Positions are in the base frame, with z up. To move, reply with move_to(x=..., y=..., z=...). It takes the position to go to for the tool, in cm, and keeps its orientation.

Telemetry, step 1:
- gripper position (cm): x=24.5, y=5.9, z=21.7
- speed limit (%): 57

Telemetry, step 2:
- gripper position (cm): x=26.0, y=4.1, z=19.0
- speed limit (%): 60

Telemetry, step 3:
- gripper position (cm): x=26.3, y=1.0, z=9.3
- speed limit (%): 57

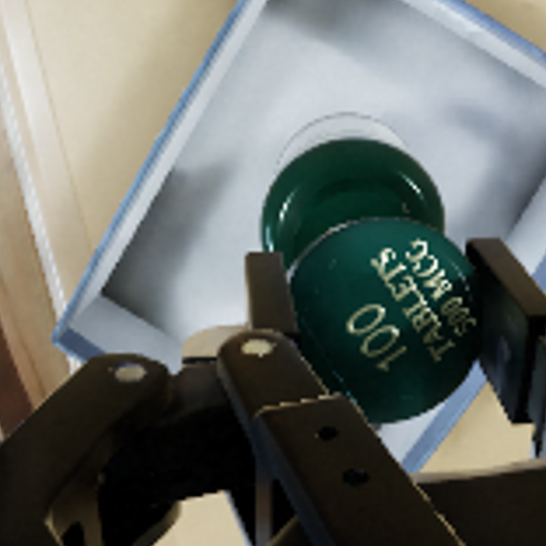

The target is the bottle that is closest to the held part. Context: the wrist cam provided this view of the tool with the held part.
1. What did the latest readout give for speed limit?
57%
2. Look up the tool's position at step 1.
x=24.5, y=5.9, z=21.7
